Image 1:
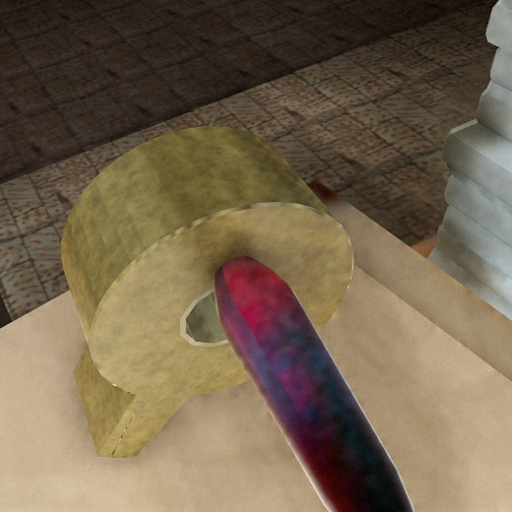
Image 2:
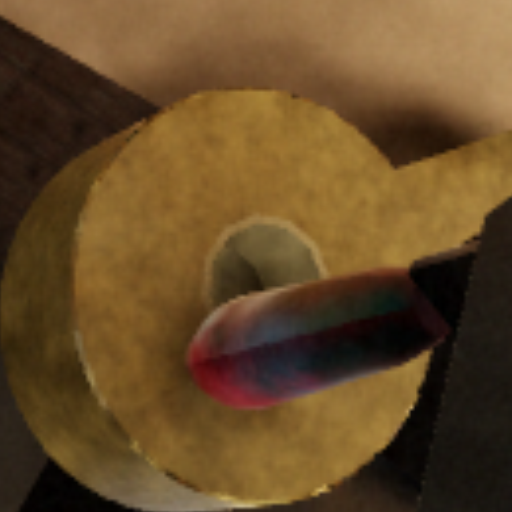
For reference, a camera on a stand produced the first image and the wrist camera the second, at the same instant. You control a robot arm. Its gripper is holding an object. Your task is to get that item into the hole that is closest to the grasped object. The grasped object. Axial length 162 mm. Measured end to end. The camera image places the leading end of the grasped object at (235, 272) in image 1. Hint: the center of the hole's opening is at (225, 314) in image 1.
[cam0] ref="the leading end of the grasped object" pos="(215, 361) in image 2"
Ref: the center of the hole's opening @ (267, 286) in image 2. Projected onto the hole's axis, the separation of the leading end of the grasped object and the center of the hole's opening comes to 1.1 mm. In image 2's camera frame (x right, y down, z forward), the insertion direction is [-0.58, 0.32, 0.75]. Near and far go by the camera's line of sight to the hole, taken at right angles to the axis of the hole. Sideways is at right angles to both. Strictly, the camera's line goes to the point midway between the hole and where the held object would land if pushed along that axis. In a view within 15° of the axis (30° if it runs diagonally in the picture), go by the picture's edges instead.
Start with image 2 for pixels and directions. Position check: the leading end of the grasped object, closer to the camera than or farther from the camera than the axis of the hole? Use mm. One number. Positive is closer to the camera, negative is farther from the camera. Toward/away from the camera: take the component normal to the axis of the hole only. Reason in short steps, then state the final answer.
Image 2: leading end at (215, 361), hole at (267, 286)
Image 1: leading end at (235, 272), hole at (225, 314)
Let g be the gap along the axis, d the offset away from image 2's camera, and s the offset downward in image 2
s ≈ 9.0 mm
In image 2 it looks -10.7 mm out along the axis: 0.49 g + 0.87 d - 0.03 s = -10.7
In image 1 it looks -7.1 mm out along the axis: 0.82 g + 0.29 d - 0.49 s = -7.1
Solving: g = 1.2 mm, d = -12.7 mm
Answer: 12.7
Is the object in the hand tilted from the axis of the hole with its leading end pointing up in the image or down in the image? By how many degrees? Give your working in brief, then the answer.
Leading end at (215, 361)
50 mm back along its center line: (392, 314)
If it were straight, that would be at (387, 317)
The difference has a component of 2.1 px up in the image
At about 7.77 px/mm, that's 2.1 / 7.77 = 0.3 mm
Its tail end leans asin(0.3 / 50) = 0° that way
Answer: 0 degrees
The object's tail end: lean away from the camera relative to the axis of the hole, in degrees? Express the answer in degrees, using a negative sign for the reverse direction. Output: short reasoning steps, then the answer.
If it were straight, the object would be seen about 27° from end-on
It's seen about 28° from end-on
Its tail end leans 28 - 27 = 1° farther from the camera, so its leading end points closer to the camera
Answer: 1
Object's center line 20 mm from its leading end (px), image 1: (277, 344)
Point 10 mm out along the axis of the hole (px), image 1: (243, 347)
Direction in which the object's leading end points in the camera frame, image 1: [-0.26, -0.65, 0.71]
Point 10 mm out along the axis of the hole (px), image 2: (298, 277)
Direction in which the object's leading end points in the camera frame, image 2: [-0.59, 0.32, 0.74]
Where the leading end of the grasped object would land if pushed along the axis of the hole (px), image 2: (211, 362)
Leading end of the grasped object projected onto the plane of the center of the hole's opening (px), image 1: (233, 268)
